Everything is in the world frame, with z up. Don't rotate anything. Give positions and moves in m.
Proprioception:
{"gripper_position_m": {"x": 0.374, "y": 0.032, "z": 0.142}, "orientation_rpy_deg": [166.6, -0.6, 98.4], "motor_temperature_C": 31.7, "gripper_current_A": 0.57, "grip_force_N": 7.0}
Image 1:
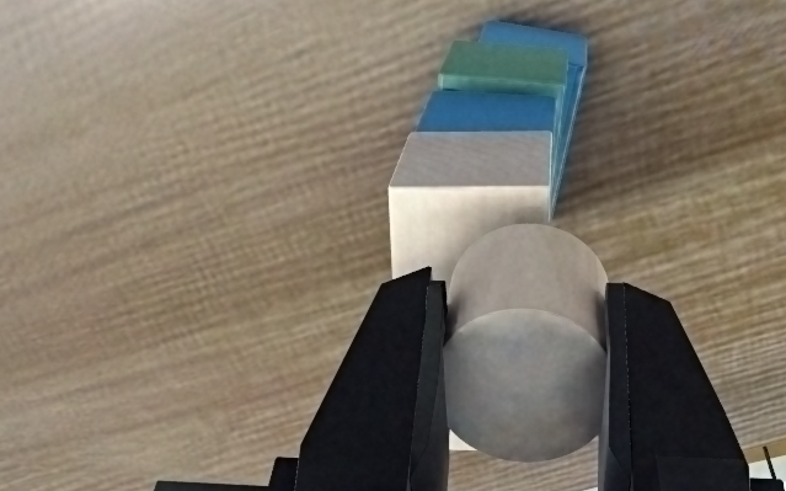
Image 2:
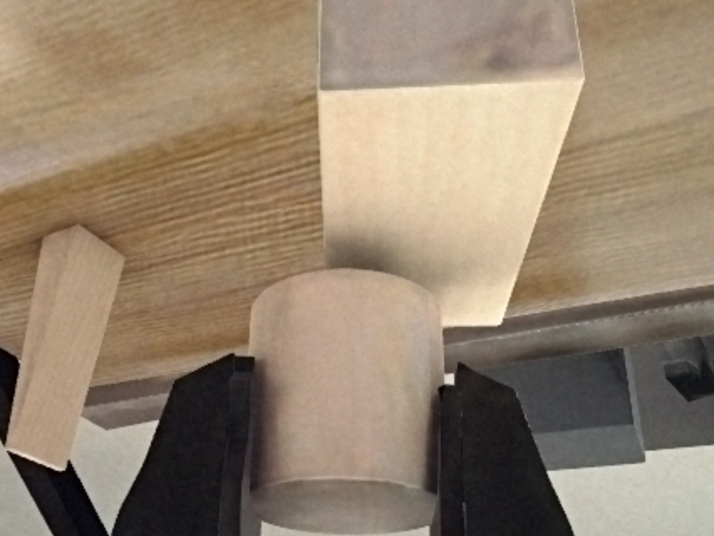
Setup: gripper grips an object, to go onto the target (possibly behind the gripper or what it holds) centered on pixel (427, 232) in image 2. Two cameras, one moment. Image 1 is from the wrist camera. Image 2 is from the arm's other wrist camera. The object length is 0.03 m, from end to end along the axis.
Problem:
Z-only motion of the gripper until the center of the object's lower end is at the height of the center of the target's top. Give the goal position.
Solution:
{"x": 0.374, "y": 0.032, "z": 0.135}
